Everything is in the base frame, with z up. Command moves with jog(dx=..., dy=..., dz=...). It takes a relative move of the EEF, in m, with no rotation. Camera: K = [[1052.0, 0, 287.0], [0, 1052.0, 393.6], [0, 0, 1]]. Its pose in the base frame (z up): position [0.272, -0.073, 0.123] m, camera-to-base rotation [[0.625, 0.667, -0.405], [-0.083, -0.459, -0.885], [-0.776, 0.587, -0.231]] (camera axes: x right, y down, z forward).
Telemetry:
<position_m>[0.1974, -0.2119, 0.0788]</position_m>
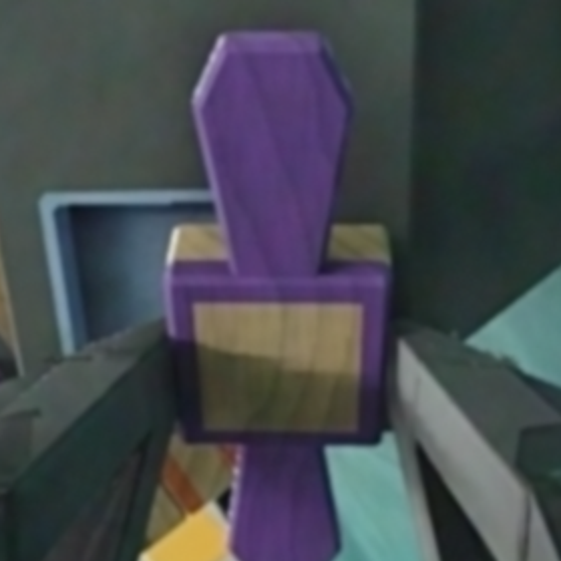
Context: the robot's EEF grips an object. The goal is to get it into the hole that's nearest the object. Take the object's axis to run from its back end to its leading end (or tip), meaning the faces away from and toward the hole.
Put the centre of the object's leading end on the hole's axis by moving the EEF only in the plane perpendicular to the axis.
jog(dx=-0.0114, dy=0.0001, dz=0.0144)
